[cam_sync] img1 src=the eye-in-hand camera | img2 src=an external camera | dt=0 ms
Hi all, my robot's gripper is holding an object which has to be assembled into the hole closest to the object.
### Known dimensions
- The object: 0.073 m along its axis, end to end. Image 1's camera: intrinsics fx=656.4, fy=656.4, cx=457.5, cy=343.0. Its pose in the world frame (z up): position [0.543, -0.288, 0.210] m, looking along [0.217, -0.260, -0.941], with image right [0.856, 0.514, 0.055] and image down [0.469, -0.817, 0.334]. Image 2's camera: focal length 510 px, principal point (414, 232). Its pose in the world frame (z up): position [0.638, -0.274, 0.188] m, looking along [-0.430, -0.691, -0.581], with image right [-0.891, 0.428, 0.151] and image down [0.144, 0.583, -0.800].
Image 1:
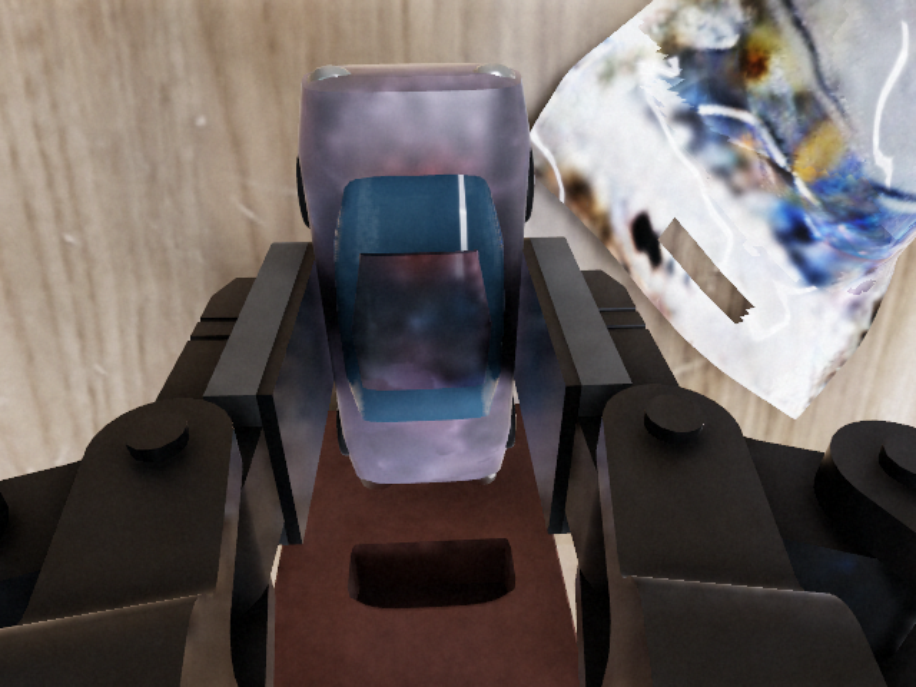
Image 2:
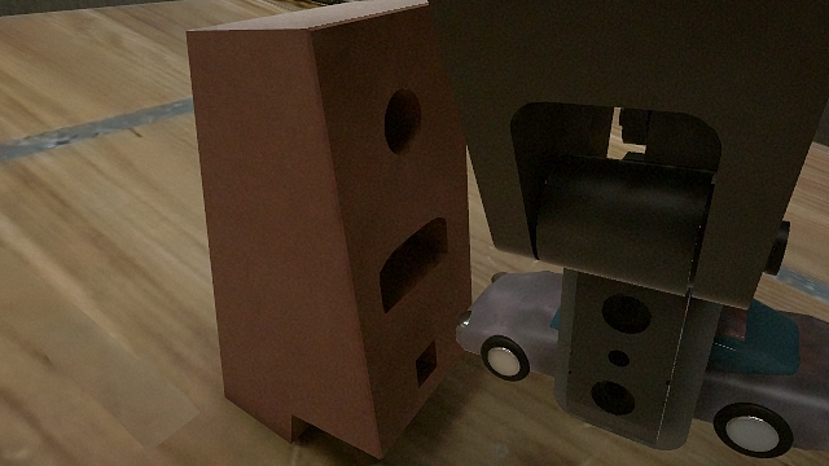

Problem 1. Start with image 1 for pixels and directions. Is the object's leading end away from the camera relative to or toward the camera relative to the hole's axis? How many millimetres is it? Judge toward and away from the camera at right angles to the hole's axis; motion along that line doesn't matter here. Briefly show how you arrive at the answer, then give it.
Image 1: leading end at (429, 477), hole at (431, 572)
Image 2: leading end at (473, 305), hole at (416, 258)
Let g be the gap along the axis, d the offset away from image 1's camera, and s the offset to the right in image 1
s ≈ 0.0 mm
In image 1 it looks 16.4 mm out along the axis: 0.58 g + 0.81 d = 16.4
In image 2 it looks 15.9 mm out along the axis: 0.87 g + 0.29 d - 0.4 s = 15.9
Solving: g = 15.1 mm, d = 9.4 mm
Final answer: away, 9.4 mm
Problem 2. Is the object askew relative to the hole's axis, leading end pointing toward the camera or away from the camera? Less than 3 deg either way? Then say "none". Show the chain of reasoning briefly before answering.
Leading end at (429, 477)
50 mm back along its center line: (419, 236)
If it were straight, that would be at (421, 226)
The difference has a component of 9.9 px toward the camera
At about 3.18 px/mm, that's 9.9 / 3.18 = 3.1 mm
Its back end leans asin(3.1 / 50) = 4° that way, so its leading end points away from the camera
Final answer: away
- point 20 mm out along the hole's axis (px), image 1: (429, 498)
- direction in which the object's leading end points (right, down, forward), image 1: [0.00, 0.78, 0.63]
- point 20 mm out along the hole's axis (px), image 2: (491, 277)
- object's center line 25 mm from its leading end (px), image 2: (578, 329)
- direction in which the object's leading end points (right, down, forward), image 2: [-0.84, -0.13, 0.53]
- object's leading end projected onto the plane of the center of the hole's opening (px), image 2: (419, 289)
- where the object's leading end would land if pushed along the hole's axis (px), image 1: (430, 531)
